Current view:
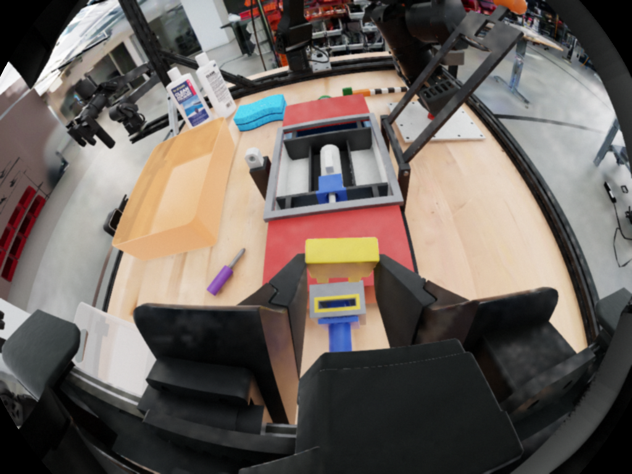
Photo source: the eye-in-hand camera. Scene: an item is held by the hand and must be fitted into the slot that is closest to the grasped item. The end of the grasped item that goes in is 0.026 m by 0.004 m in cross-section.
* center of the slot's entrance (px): (336, 303)
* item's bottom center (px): (338, 280)
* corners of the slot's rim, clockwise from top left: (318, 300), (355, 297), (356, 306), (318, 309)
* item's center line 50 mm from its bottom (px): (341, 257)
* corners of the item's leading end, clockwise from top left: (319, 279), (357, 278), (357, 282), (319, 283)
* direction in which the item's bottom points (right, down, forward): [0.06, 0.38, 0.92]
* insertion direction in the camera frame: [0.20, 0.51, 0.84]
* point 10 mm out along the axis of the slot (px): (335, 299)
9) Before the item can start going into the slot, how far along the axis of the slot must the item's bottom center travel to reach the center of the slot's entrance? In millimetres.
Can't tell exactly at this size: about 27 to 46 mm. A closer look would settle it.
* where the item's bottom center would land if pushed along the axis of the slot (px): (342, 294)
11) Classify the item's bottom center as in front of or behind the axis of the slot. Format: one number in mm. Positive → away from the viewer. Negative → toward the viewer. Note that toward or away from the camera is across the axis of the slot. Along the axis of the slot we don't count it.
4.7
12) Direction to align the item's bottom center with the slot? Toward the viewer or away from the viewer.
toward
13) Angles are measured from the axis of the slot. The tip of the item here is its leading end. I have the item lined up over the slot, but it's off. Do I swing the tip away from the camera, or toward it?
Toward the camera.
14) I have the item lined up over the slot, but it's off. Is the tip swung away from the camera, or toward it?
Away from the camera.
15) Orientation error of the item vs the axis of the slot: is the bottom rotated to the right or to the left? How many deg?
left, 5°
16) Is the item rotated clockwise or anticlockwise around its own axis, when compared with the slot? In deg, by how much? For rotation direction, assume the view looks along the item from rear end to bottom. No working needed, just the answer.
clockwise, 2°
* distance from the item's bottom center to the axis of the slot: 8.0 mm
